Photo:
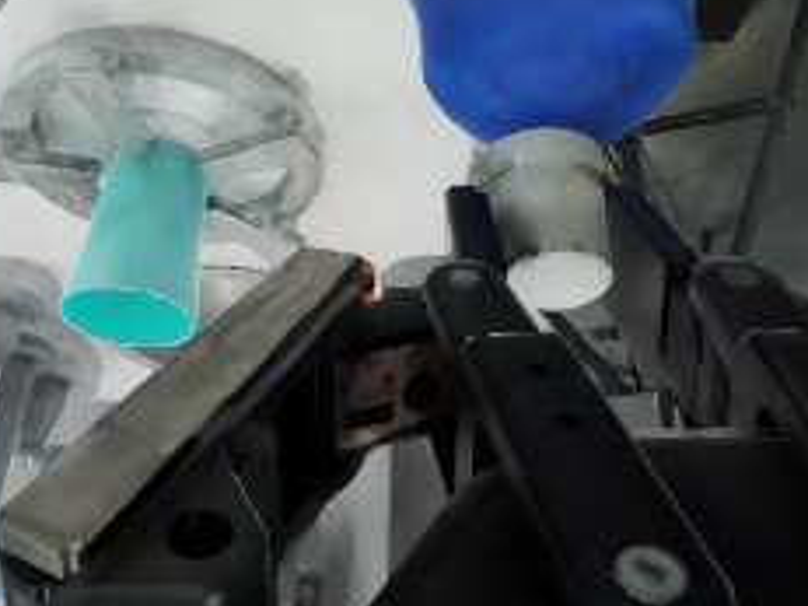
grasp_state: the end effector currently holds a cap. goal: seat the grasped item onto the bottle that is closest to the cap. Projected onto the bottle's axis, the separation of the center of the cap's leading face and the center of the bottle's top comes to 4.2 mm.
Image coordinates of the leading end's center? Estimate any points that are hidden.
[538, 171]
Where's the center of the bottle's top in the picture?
[574, 133]
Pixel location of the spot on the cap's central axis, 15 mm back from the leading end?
[549, 235]
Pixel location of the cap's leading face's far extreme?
[544, 210]
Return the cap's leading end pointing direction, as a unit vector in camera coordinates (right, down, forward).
[0.03, -0.75, 0.66]
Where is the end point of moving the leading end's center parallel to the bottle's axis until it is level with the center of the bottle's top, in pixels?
[537, 153]
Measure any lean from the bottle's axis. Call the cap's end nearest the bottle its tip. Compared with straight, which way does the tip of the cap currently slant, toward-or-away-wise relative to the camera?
Away from the camera
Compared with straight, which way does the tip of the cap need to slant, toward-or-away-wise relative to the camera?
Toward the camera
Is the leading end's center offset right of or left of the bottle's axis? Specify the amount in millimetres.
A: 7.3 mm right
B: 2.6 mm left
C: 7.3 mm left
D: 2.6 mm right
C
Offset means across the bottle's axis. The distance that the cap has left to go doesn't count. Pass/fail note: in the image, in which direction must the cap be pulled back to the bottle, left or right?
Right
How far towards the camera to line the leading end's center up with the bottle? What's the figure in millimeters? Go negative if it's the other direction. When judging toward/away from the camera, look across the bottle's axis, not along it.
5.1
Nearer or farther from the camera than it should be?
farther
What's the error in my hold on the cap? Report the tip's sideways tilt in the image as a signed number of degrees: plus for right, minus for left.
-3°
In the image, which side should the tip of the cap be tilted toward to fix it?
Right
